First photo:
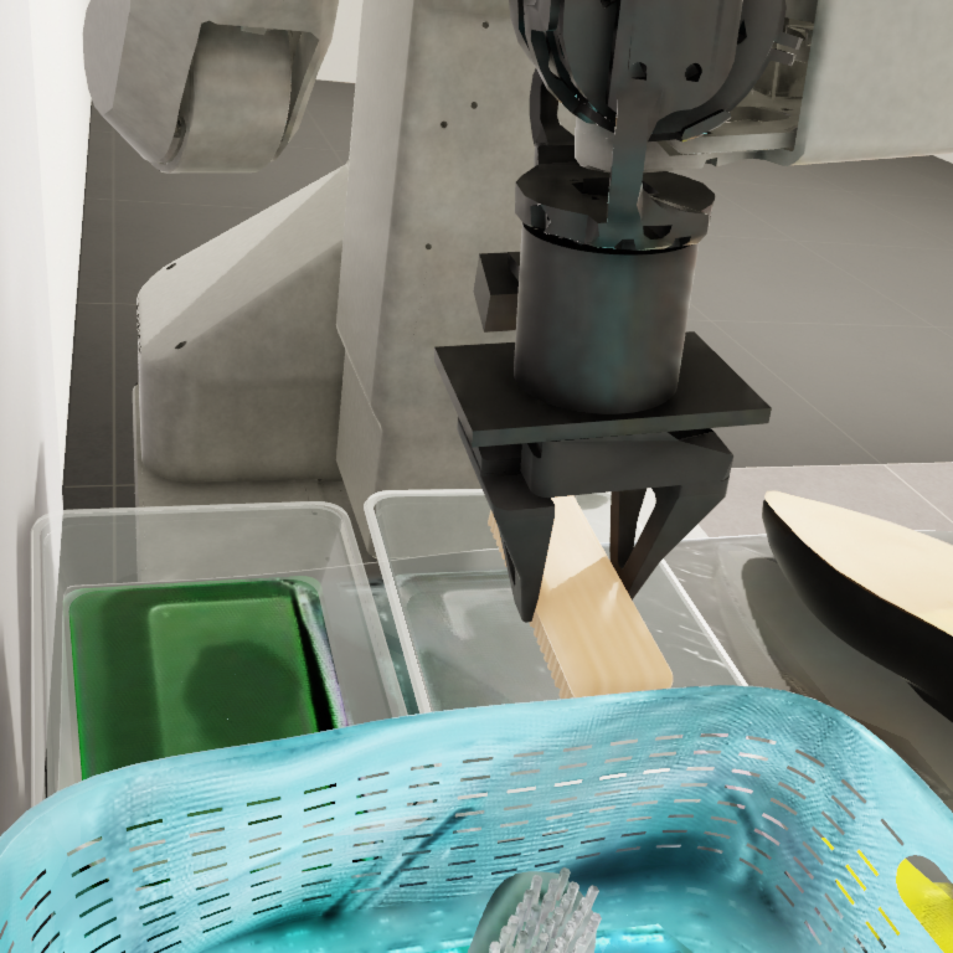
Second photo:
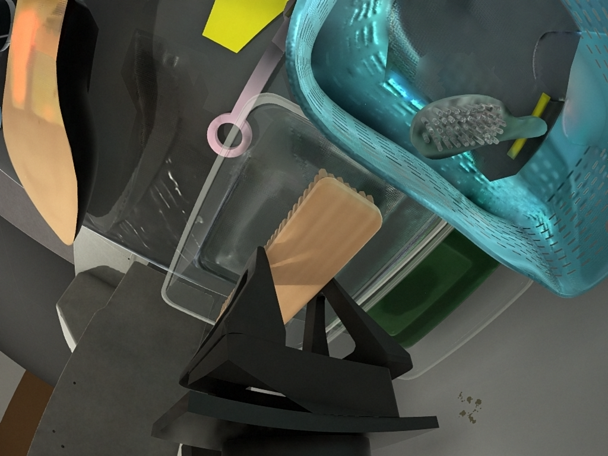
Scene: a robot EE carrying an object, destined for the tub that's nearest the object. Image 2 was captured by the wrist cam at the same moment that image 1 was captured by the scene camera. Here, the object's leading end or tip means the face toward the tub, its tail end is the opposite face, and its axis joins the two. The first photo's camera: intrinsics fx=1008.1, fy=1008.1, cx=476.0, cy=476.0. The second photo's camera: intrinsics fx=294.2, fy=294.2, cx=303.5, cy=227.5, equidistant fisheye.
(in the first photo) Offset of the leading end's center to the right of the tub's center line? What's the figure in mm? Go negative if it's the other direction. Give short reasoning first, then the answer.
Leading end at (562, 613), tub at (551, 607)
Gap along the axis ≈ 2.6 mm
Pushed straight in, it lands at (561, 618)
Its miss has a component of 11.6 px right
Scale that way ≈ 2.42 px/mm
Offset = 11.6 / 2.42 = 4.8 mm
Answer: 4.8
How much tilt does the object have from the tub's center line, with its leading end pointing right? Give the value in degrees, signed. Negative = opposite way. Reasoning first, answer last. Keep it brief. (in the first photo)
Leading end at (562, 613)
20 mm back along its center line: (573, 574)
If it were straight, that would be at (571, 574)
The difference has a component of 1.1 px right
At about 2.51 px/mm, that's 1.1 / 2.51 = 0.4 mm
Its tail end leans asin(0.4 / 20) = 1° that way, so its leading end points left
Answer: -1
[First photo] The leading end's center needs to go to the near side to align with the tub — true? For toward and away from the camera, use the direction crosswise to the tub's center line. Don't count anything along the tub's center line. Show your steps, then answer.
The first photo: leading end at (562, 613), tub at (551, 607)
The second photo: leading end at (285, 260), tub at (282, 266)
Let g be the gap along the axis, d the offset away from the first photo's camera, and s the offset to the right in the first photo
s ≈ 4.8 mm
In the first photo it looks -1.1 mm out along the axis: 0.8 g + 0.6 d = -1.1
In the second photo it looks 0.9 mm across the axis (right is positive): -0.77 d - 0.64 s = 0.9
Solving: g = 2.5 mm, d = -5.2 mm
Answer: no
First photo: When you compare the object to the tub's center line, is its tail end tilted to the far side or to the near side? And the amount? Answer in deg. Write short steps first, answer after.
If it were straight, the object would be seen about 53° from end-on
It's seen about 53° from end-on
Its tail end leans 53 - 53 = 0°
Answer: 0°
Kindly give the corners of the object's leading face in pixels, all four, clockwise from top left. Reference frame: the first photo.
(486, 521), (553, 522), (658, 729), (574, 733)
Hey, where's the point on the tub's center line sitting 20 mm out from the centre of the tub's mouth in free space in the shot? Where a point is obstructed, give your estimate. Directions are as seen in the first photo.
(560, 569)
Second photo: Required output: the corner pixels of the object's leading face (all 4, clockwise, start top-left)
(323, 163), (374, 196), (260, 322), (222, 305)
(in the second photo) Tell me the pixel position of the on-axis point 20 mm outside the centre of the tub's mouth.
(279, 288)
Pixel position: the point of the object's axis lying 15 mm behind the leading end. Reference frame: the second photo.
(282, 277)
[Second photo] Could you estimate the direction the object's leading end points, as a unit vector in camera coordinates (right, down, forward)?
[0.05, -0.55, 0.83]
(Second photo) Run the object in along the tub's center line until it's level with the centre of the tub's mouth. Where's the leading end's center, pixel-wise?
(285, 258)
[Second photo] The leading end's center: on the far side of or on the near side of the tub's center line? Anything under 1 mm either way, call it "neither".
near side
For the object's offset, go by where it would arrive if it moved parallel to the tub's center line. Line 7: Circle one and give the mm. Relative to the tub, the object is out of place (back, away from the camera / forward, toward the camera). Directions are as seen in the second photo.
Forward, toward the camera, 7.0 mm
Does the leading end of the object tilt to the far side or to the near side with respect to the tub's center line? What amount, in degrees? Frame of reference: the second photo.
1° to the far side
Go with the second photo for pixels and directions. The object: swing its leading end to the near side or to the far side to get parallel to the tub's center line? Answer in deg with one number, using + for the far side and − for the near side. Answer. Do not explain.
-1
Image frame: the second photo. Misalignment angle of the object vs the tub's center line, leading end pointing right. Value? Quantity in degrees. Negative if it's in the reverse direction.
1
